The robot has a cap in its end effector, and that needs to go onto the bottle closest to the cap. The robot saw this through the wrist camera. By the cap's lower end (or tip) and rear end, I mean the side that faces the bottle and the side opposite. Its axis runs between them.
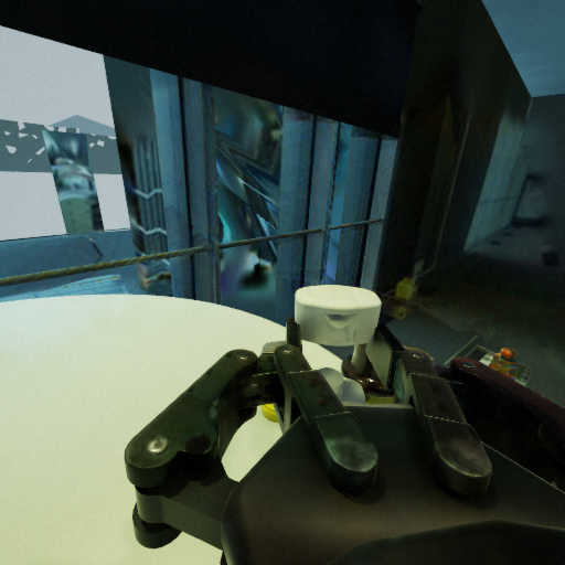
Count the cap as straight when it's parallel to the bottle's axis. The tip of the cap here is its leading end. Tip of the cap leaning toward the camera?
No
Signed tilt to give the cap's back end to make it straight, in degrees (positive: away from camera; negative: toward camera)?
+2°
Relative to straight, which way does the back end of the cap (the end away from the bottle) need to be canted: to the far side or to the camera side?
Far side
